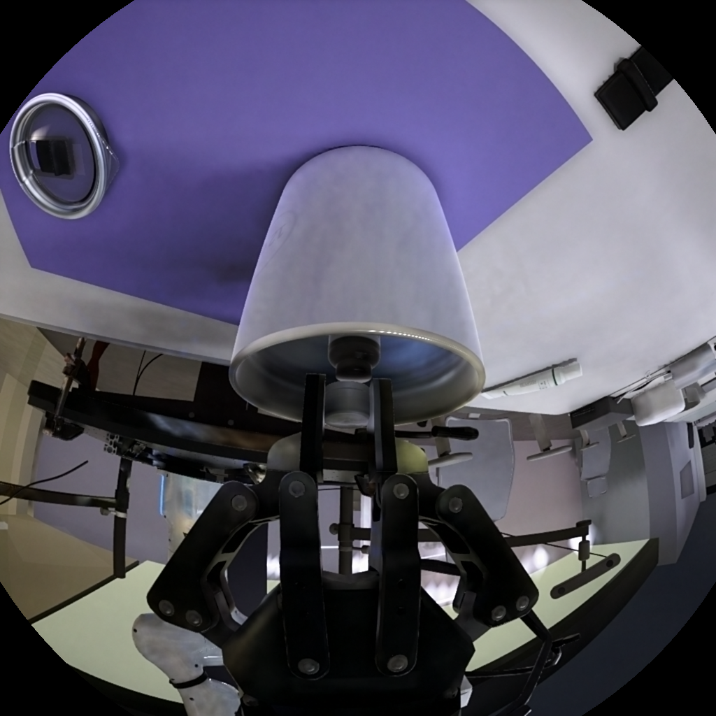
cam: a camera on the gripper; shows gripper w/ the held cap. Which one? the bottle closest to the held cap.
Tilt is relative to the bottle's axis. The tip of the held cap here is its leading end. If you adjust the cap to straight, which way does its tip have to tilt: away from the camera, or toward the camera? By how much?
Toward the camera, 7 degrees
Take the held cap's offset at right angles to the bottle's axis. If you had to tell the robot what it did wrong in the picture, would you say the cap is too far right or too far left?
I'd say it's too far left.
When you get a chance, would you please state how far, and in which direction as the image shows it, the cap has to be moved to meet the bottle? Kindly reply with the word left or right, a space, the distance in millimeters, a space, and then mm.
right 2.7 mm
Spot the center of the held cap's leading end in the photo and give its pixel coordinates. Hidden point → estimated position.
[347, 392]
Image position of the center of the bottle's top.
[353, 376]
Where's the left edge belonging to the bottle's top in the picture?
[335, 376]
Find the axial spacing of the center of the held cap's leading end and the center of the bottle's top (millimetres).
7.4
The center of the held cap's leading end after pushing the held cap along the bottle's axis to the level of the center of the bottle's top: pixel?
[347, 376]
